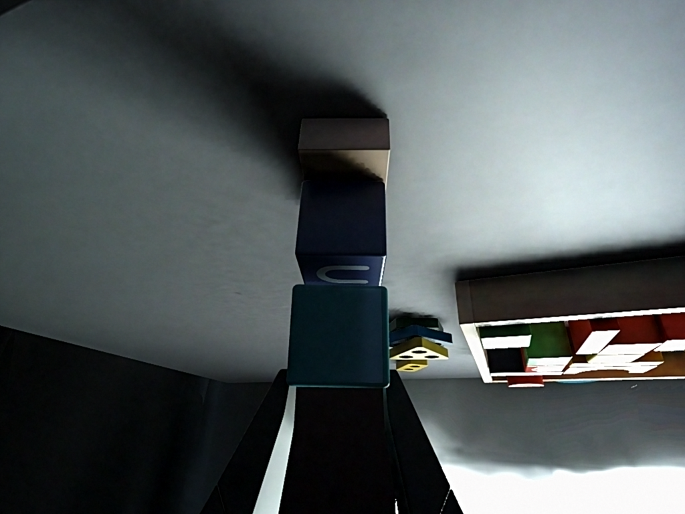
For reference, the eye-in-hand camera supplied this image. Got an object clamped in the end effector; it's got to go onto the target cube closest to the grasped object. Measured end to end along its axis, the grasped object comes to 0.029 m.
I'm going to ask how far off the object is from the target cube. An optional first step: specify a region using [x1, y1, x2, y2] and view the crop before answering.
[230, 200, 460, 430]
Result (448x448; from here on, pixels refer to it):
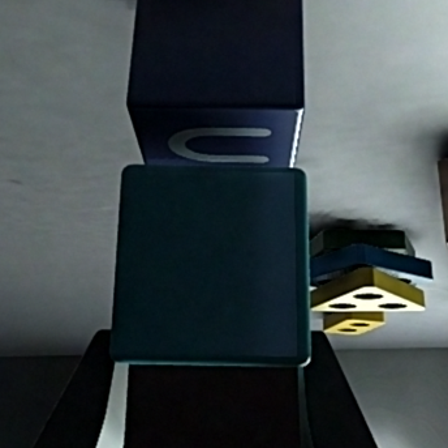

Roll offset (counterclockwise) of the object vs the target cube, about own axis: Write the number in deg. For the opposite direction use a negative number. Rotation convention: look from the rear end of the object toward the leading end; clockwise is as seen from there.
-3

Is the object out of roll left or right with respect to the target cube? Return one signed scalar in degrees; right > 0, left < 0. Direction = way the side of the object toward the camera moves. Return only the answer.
3

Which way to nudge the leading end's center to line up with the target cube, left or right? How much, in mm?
Right, 0.4 mm

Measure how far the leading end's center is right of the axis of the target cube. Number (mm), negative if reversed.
-0.4

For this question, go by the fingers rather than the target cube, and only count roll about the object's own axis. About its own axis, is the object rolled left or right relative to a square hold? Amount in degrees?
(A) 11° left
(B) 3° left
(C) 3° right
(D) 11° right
C

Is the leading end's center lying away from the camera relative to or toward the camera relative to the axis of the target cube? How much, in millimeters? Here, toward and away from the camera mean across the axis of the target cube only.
Away, 0.4 mm

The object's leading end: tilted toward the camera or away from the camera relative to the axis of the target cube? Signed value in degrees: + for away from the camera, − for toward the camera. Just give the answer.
-8

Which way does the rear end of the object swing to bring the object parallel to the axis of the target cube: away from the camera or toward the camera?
Toward

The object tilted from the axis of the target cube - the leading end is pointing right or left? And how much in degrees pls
Left, 1°

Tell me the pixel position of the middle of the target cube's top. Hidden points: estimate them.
[217, 144]

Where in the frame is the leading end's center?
[213, 184]

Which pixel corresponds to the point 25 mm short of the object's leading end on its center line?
[210, 335]

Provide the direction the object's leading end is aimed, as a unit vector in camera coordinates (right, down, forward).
[0.02, -0.95, 0.32]

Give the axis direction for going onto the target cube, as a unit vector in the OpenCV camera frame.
[0.03, -0.89, 0.45]

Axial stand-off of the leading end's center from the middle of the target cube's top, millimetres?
7.5 mm

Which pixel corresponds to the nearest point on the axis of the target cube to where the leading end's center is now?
[215, 183]

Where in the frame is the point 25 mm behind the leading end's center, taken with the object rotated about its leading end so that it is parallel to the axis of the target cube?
[207, 333]

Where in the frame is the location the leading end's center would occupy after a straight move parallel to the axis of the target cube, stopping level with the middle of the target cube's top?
[215, 145]
